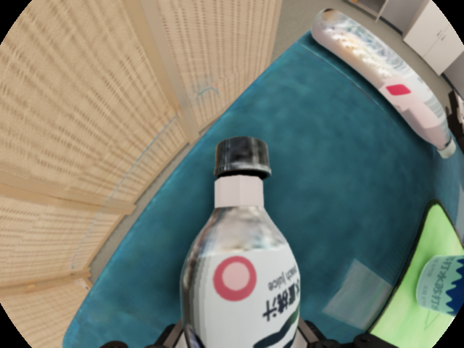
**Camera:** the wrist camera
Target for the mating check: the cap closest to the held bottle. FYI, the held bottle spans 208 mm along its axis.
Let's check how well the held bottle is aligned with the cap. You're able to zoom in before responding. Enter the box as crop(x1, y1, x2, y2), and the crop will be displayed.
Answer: crop(110, 98, 360, 348)
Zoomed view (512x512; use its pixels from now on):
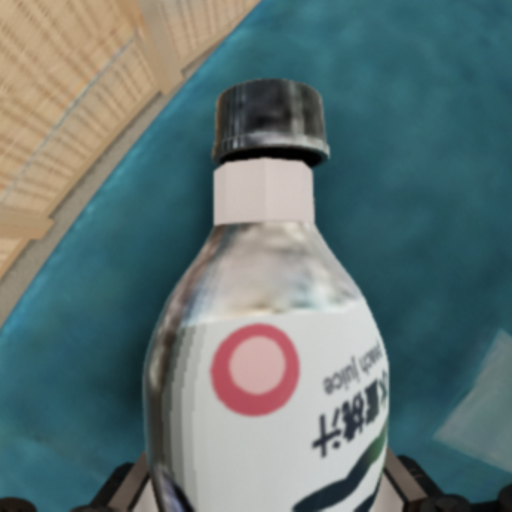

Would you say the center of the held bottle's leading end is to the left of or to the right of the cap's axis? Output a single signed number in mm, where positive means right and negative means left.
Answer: -2.3

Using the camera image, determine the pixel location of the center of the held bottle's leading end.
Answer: (263,170)

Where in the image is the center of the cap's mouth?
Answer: (270,161)

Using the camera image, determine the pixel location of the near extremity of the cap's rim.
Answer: (271,146)

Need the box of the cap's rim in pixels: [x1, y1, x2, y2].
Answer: [219, 146, 322, 173]

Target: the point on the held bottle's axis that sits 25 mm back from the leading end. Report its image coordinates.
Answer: (264,259)

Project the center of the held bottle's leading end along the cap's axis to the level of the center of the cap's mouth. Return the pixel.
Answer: (262,162)

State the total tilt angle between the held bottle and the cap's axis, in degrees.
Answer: 0
